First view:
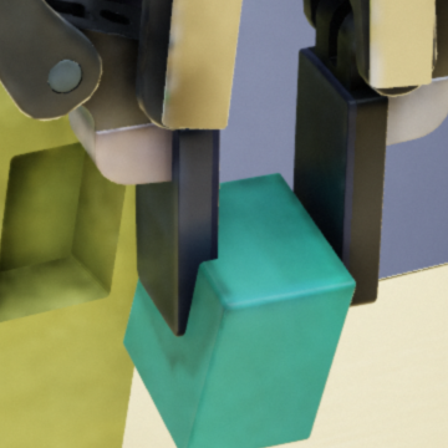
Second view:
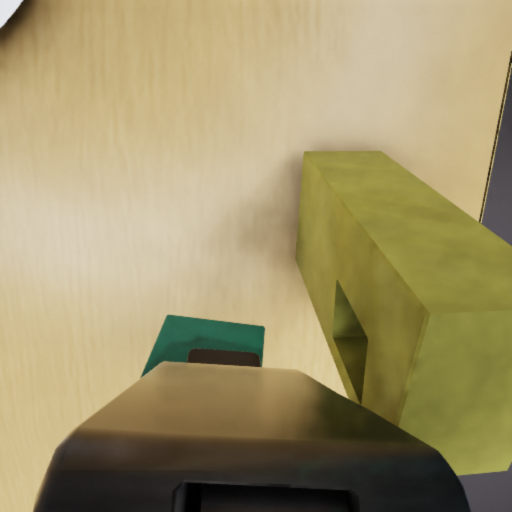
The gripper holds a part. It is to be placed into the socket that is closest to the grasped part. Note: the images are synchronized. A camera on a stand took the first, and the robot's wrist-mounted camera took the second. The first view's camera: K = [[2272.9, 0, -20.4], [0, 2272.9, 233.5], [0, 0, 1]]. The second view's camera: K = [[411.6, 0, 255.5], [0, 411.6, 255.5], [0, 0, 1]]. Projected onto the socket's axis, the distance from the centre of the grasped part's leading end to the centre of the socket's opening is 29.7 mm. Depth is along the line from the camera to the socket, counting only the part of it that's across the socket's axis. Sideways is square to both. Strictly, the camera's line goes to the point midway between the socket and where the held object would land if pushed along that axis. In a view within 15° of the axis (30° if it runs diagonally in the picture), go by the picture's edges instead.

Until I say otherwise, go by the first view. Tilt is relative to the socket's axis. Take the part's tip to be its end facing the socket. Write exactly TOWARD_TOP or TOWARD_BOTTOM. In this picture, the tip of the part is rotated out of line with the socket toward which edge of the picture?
TOWARD_TOP
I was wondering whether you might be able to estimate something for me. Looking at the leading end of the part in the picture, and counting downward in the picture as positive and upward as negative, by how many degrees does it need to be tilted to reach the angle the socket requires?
+10°
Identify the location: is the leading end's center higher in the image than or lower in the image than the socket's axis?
Higher
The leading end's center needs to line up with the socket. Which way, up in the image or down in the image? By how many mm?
13.0 mm down
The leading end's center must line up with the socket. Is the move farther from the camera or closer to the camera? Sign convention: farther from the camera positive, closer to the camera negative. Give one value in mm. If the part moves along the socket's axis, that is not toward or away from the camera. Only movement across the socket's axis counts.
-4.5
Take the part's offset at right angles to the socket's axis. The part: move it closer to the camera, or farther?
Closer
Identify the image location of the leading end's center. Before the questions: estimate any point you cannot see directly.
(199, 257)
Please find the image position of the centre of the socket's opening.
(61, 228)
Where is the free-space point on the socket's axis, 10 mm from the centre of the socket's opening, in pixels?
(83, 250)
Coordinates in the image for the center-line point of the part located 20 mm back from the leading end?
(242, 327)
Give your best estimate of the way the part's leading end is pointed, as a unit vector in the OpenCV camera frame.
[-0.27, -0.55, 0.79]
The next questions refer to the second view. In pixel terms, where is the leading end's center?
(259, 385)
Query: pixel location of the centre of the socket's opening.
(347, 337)
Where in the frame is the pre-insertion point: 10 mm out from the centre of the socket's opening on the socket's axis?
(318, 339)
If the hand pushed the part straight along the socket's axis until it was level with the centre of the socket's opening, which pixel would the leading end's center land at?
(349, 379)
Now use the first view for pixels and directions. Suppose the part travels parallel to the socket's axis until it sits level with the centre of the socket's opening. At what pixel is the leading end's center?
(126, 190)
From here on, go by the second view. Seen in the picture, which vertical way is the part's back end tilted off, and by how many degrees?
Up, 10°
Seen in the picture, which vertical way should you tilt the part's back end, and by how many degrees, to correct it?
Down, 10°
